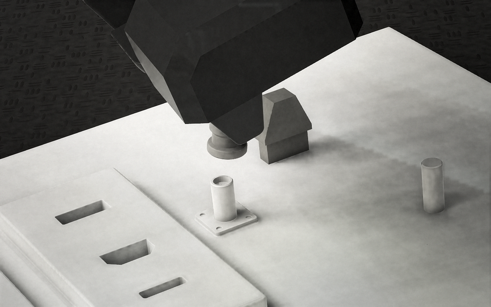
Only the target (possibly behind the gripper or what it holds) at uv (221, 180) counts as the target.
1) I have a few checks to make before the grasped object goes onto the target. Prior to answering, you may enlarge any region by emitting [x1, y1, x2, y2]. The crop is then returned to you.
[190, 110, 290, 210]
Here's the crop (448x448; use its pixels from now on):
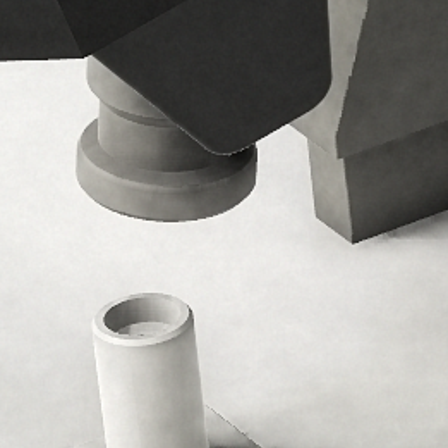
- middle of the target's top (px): [141, 316]
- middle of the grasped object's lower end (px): [165, 180]
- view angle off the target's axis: 61°
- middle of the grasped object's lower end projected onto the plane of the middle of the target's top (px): [180, 304]
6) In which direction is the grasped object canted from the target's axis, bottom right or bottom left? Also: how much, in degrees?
8° left
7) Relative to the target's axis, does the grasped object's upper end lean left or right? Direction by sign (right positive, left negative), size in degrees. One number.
+8
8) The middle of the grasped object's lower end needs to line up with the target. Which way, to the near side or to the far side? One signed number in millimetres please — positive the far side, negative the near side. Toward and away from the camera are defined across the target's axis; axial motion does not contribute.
-1.1
